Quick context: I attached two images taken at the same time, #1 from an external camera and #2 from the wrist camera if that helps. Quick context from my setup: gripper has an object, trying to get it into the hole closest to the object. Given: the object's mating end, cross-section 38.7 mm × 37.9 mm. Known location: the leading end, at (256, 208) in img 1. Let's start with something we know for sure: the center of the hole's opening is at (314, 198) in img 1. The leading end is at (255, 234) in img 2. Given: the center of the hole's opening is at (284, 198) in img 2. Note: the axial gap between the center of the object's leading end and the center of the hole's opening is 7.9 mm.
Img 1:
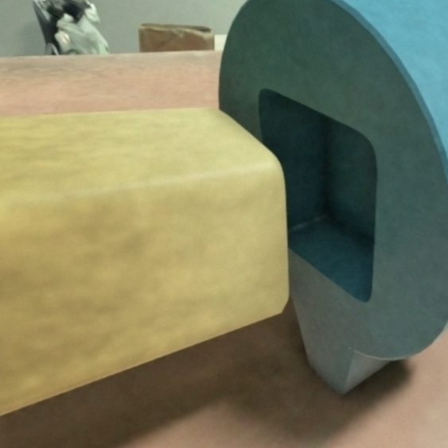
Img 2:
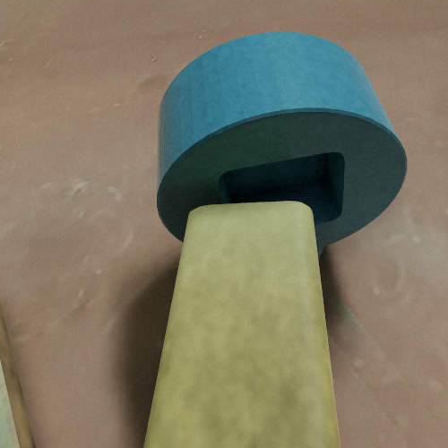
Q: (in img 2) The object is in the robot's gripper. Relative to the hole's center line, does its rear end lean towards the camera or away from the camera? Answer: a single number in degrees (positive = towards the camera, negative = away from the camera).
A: 3.5
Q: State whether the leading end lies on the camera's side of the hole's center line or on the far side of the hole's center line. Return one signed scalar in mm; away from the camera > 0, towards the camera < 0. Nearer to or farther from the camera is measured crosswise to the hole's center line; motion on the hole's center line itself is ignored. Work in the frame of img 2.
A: 4.5
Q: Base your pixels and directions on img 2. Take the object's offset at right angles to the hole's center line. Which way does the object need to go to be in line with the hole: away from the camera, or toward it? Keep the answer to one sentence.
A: It needs to go toward the camera.
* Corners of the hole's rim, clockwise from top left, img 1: (254, 82), (378, 138), (372, 311), (273, 236)
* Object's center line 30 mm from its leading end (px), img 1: (105, 237)
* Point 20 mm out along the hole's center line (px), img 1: (230, 229)
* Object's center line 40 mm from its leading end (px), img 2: (251, 377)
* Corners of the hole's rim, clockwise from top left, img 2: (214, 173), (345, 148), (342, 219), (234, 239)
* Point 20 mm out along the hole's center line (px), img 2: (297, 256)
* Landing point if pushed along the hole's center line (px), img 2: (252, 212)
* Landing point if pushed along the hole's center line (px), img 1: (286, 197)
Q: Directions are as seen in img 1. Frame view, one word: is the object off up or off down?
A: up
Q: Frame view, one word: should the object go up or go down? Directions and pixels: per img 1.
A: down
